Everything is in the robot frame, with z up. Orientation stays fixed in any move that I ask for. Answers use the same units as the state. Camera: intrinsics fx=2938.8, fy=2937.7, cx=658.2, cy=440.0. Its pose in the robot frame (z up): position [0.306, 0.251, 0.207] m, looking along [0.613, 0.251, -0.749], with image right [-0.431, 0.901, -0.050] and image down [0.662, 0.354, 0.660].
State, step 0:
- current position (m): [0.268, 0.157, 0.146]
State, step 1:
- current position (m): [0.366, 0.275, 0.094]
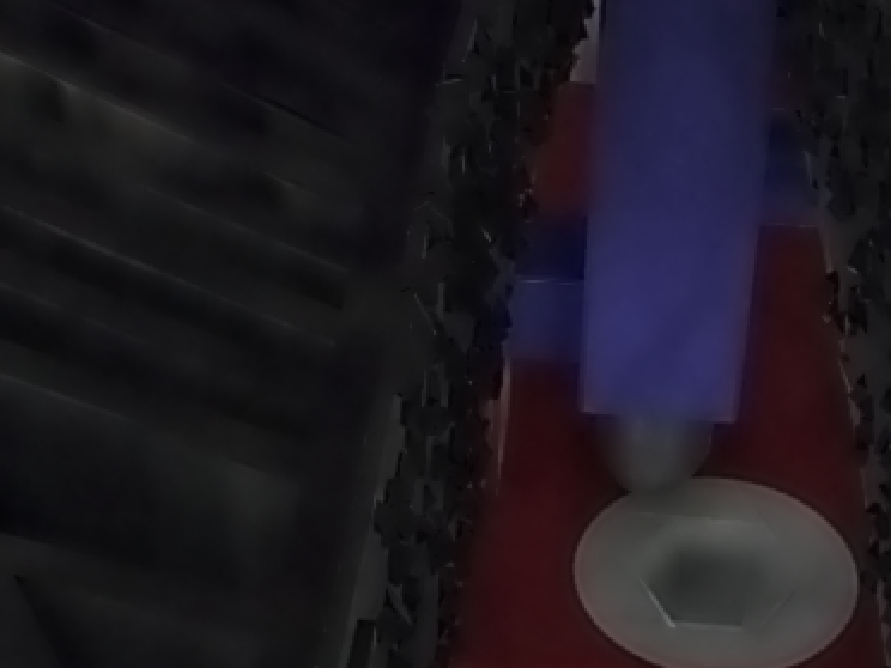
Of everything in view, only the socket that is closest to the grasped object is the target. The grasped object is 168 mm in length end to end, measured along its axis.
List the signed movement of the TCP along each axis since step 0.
[0.098, 0.118, -0.052]
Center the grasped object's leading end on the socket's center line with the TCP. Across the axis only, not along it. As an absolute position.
[0.365, 0.279, 0.098]
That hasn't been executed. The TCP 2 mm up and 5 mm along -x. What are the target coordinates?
[0.361, 0.275, 0.096]
